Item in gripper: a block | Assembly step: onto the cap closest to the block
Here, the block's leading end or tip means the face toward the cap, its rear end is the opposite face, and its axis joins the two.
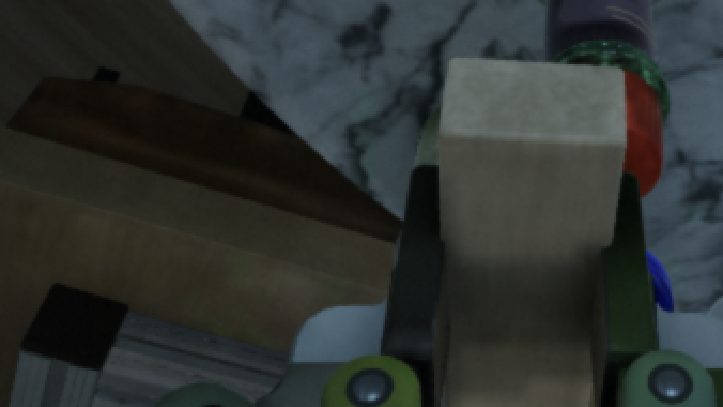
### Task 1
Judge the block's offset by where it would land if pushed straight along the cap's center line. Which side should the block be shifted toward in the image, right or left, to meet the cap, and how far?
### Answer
Right, 13 mm
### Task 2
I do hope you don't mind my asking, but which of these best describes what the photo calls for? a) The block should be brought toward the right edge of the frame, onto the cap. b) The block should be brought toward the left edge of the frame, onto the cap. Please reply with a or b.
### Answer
a
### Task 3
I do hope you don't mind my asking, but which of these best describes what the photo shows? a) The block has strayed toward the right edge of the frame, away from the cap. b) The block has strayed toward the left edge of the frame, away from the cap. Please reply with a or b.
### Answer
b
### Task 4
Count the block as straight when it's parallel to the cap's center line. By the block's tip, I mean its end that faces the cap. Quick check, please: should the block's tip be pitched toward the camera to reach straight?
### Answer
No
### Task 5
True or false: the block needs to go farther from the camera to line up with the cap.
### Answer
True
